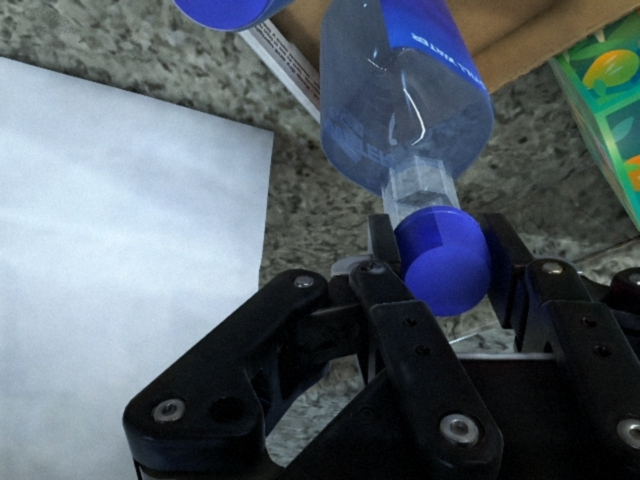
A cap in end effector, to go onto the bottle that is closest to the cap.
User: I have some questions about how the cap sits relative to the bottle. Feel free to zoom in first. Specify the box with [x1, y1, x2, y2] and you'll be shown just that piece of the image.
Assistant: [320, 160, 510, 350]
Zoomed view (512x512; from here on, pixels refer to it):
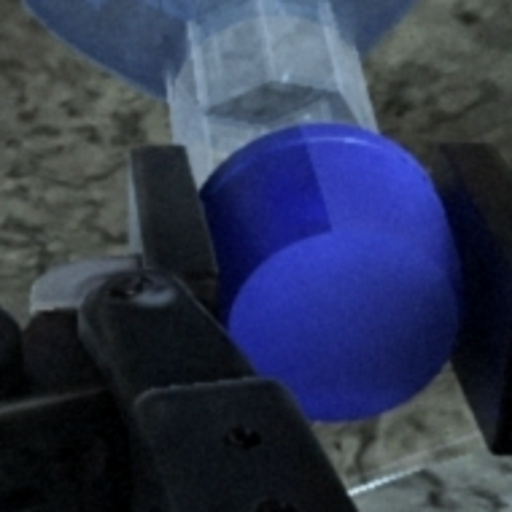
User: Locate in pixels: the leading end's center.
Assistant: [310, 236]
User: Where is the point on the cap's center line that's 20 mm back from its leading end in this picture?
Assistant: [339, 322]
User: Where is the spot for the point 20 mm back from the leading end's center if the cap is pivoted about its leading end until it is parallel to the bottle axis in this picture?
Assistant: [335, 365]
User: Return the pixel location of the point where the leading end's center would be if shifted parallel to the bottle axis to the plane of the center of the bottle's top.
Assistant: [295, 158]
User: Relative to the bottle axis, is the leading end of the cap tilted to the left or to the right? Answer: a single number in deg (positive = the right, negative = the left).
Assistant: -3.4
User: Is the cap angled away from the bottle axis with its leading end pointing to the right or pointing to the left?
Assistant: Left
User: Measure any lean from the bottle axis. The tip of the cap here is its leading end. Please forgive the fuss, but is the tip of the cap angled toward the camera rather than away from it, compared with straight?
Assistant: No
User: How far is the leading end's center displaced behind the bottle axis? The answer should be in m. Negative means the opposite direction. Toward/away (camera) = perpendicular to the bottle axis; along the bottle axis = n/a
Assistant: 0.0027
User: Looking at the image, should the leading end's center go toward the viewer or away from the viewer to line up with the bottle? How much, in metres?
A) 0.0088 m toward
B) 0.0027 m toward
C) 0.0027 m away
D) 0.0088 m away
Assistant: B
